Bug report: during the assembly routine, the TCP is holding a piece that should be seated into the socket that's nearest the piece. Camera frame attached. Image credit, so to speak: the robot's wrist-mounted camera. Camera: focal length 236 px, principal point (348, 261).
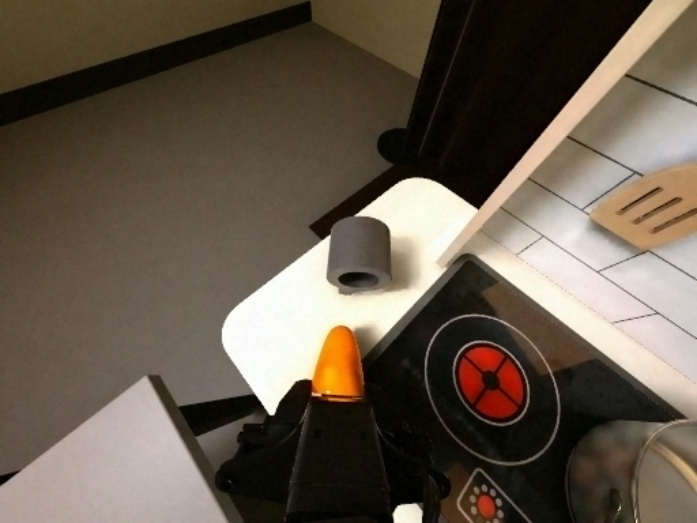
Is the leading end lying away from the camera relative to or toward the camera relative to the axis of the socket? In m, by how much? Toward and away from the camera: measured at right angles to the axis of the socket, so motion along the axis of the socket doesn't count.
Hard to tell from this view: probably between 0.0020 m away and 0.0140 m away. I'd look again from closer, or from another side.
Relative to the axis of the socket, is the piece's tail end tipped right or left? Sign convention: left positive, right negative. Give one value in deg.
0
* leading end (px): (341, 325)
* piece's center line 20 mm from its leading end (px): (339, 353)
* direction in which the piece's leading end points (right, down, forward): [0.06, -0.89, 0.45]
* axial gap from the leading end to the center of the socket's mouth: 0.0337 m
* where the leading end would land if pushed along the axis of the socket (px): (344, 285)
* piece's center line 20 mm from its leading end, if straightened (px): (340, 353)
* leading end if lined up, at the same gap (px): (356, 323)
